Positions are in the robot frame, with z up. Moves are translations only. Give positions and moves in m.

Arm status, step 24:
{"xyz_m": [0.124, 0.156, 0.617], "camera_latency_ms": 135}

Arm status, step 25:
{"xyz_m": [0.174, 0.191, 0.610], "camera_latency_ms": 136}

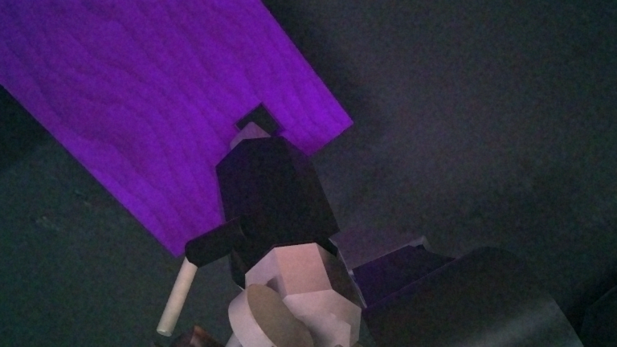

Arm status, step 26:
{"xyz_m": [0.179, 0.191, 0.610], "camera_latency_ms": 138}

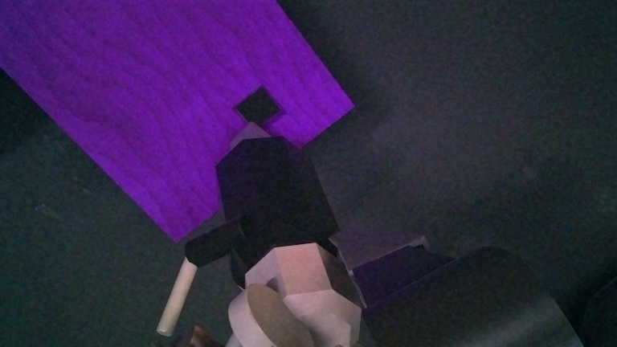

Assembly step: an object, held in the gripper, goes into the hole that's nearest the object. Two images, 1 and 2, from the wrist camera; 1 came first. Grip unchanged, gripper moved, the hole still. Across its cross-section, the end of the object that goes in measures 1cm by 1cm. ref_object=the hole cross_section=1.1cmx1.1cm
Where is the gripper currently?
[0.179, 0.191, 0.610]
